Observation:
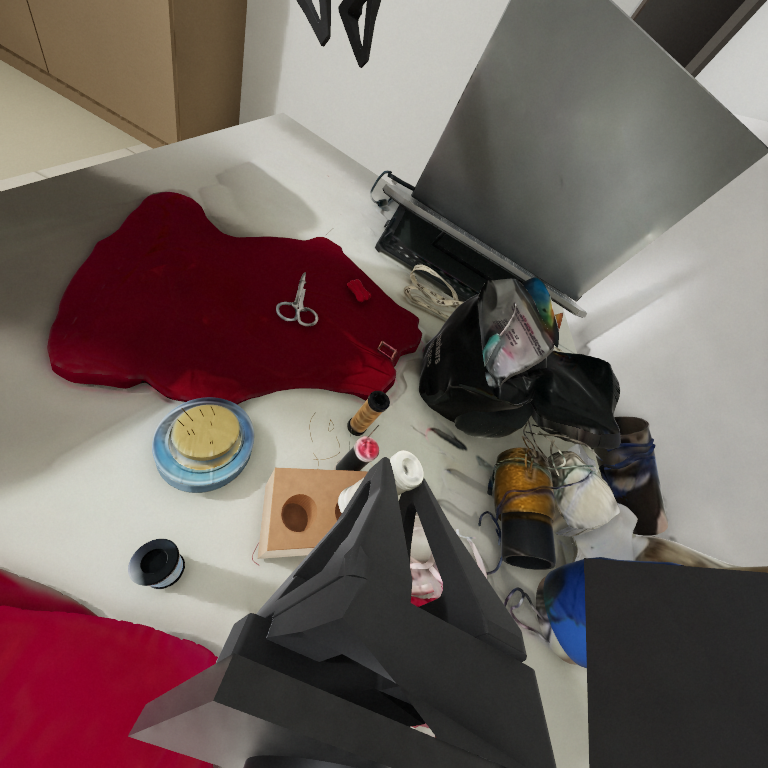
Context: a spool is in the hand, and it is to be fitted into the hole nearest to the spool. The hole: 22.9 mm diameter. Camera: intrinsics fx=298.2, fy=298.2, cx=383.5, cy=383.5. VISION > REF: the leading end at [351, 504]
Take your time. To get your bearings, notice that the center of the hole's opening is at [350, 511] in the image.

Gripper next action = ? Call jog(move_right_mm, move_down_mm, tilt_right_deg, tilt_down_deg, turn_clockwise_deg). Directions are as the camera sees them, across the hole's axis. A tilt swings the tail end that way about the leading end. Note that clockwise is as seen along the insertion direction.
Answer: jog(8.9, -1.8, -10, 6, 0)
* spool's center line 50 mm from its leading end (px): [401, 472]
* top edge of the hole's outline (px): [351, 494]
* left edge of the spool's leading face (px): [337, 501]
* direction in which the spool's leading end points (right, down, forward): [-0.58, 0.56, 0.59]
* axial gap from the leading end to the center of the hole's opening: 25 mm
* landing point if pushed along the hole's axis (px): [338, 512]
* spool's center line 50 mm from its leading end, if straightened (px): [387, 480]
